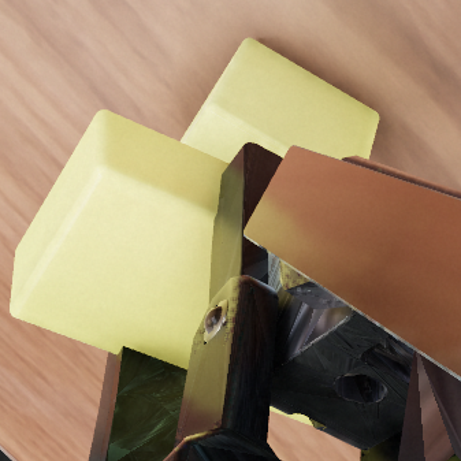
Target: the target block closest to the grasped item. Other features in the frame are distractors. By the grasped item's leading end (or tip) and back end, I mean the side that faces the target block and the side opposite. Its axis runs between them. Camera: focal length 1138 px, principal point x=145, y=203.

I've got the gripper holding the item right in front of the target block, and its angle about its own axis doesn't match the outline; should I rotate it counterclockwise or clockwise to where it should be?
Rotate it 2° counterclockwise.
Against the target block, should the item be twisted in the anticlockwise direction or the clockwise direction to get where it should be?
anticlockwise
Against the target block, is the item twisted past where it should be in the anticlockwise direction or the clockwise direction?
clockwise
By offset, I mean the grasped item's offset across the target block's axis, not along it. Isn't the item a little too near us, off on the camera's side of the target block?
Yes
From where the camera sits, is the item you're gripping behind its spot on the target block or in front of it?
In front
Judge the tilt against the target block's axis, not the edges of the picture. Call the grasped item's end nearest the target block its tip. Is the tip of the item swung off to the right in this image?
No.
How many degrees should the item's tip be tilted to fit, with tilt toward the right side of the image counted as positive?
19°
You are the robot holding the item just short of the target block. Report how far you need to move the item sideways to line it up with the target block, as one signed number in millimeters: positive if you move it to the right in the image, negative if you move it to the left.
-1.3 mm
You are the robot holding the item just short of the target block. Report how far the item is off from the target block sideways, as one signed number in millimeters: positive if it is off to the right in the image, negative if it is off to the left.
+1.3 mm
